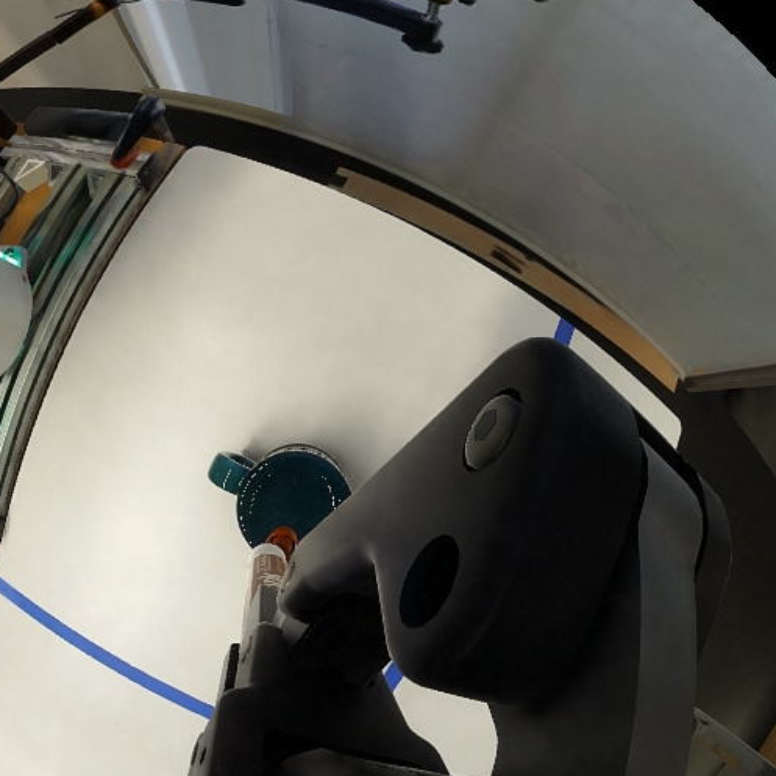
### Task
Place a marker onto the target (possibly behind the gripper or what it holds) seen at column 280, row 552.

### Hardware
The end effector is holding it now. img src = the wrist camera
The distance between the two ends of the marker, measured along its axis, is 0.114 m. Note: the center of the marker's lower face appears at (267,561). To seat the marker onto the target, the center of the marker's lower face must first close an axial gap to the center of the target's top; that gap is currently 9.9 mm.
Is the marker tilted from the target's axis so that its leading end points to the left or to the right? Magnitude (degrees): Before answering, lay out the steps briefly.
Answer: Leading end at (267,561)
30 mm back along its center line: (267,581)
If it were straight, that would be at (260,582)
The difference has a component of 7.1 px to the right
At about 2.44 px/mm, that's 7.1 / 2.44 = 2.9 mm
Its tail end leans asin(2.9 / 30) = 6° that way, so its leading end points to the left
Answer: left, 6°

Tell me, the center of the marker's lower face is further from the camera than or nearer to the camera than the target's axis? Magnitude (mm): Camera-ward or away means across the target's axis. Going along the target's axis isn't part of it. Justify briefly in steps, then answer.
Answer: Leading end at (267,561), target at (280,552)
Gap along the axis ≈ 9.9 mm
Pushed straight on, it lands at (269,555)
Its miss has a component of 6.0 px further from the camera
Scale that way ≈ 1.89 px/mm
Offset = 6.0 / 1.89 = 3.2 mm
Answer: further, 3.2 mm

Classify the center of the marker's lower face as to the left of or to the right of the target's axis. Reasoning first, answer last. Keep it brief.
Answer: Leading end at (267,561), target at (280,552)
Gap along the axis ≈ 9.9 mm
Pushed straight on, it lands at (269,555)
Its miss has a component of 9.8 px to the left
Scale that way ≈ 1.99 px/mm
Offset = 9.8 / 1.99 = 4.9 mm
Answer: left

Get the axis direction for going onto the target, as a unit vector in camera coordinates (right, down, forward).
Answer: [-0.05, -0.08, 1.00]

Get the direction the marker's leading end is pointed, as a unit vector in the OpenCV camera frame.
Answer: [-0.15, -0.07, 0.99]

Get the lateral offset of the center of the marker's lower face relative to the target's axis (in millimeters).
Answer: 5.8 mm
